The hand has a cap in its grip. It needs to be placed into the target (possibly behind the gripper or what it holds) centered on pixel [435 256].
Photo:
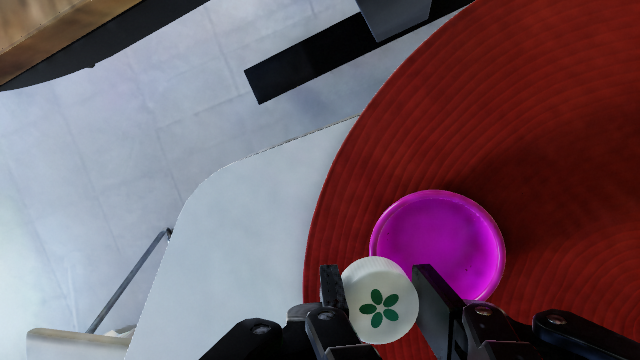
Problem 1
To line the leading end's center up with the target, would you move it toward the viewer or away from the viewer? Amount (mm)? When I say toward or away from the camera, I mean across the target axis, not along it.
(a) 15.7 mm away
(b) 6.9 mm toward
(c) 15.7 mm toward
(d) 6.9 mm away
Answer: b
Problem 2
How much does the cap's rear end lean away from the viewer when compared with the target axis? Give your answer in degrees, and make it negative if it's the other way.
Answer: -2
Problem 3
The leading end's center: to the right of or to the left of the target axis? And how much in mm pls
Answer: Left, 25.7 mm
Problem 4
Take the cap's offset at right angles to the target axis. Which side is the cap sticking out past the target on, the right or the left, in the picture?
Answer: left
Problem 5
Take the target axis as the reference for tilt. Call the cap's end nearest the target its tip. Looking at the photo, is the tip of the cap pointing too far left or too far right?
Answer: It's pointing too far left.
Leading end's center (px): (372, 290)
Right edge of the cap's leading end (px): (408, 289)
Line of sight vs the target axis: 20°
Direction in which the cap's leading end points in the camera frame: [-0.07, -0.15, 0.99]
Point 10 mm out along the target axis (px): (436, 264)
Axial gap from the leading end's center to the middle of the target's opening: 26.0 mm
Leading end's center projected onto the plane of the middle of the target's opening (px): (377, 267)
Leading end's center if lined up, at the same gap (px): (439, 279)
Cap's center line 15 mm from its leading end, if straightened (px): (368, 307)
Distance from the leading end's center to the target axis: 26.6 mm
